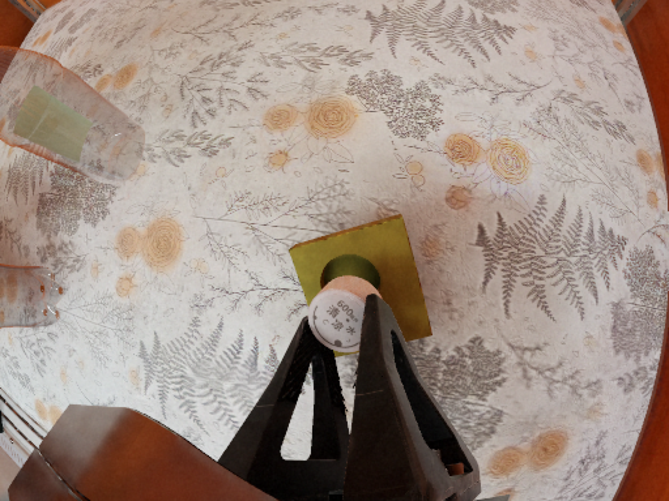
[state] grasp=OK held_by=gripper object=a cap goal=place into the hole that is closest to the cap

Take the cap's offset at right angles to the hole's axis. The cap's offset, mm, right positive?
4 mm
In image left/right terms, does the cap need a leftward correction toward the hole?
Yes
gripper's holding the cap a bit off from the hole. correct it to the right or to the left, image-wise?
to the left
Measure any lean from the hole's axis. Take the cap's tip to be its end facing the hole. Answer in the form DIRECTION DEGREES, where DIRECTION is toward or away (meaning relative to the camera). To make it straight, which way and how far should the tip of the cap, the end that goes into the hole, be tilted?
away 5
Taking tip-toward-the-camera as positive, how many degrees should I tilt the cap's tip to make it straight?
-5 degrees
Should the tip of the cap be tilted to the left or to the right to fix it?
The tip should be tilted to the left.
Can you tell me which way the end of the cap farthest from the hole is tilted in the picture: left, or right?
Left
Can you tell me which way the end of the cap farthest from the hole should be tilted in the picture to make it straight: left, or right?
Right
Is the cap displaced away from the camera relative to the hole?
Yes
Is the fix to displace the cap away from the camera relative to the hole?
No
